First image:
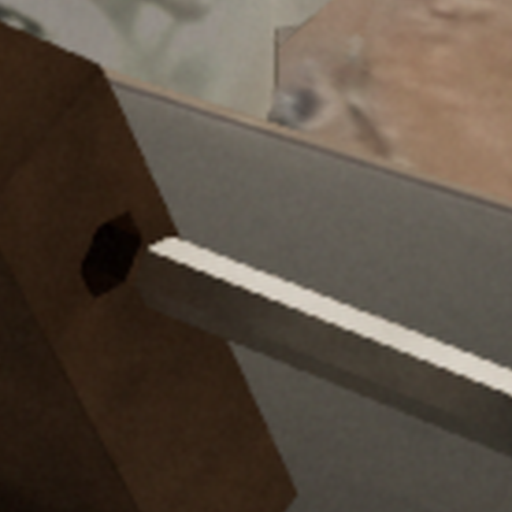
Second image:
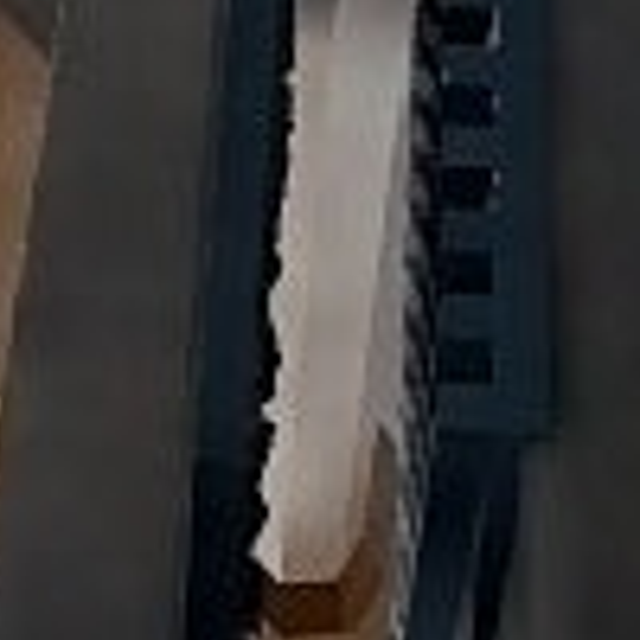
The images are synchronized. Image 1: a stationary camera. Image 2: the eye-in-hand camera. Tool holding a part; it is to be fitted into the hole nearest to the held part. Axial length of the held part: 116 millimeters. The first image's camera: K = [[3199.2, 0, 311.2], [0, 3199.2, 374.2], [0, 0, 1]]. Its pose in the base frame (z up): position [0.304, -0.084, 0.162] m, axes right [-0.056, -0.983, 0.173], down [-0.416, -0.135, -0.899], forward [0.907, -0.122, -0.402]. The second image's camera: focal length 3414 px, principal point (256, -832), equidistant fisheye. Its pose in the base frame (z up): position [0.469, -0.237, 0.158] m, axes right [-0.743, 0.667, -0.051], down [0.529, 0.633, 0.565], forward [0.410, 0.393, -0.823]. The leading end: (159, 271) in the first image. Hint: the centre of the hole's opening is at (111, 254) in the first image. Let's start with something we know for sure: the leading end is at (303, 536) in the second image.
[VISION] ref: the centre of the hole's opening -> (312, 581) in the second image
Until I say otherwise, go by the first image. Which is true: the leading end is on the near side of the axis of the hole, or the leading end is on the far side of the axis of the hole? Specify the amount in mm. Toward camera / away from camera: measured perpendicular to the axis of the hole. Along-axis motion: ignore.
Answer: far side, 0.3 mm

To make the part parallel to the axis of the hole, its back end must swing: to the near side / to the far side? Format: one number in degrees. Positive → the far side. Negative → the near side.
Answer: 5

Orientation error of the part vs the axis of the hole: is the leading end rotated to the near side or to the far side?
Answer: far side
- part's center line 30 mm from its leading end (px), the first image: (399, 370)
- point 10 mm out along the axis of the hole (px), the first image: (189, 291)
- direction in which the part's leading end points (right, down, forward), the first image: [-0.76, -0.32, 0.57]
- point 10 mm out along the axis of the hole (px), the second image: (311, 494)
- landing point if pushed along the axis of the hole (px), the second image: (304, 585)
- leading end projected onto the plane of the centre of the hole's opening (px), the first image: (115, 250)
